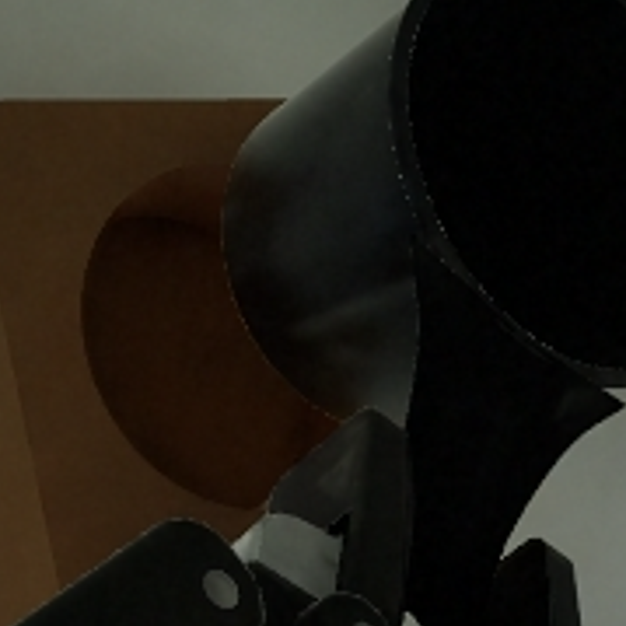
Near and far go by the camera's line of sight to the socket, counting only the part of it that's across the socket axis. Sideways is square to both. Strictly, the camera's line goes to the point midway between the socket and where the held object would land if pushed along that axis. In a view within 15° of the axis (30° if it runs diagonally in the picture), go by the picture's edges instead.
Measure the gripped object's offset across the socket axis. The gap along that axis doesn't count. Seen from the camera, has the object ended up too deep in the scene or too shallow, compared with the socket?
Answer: Too deep
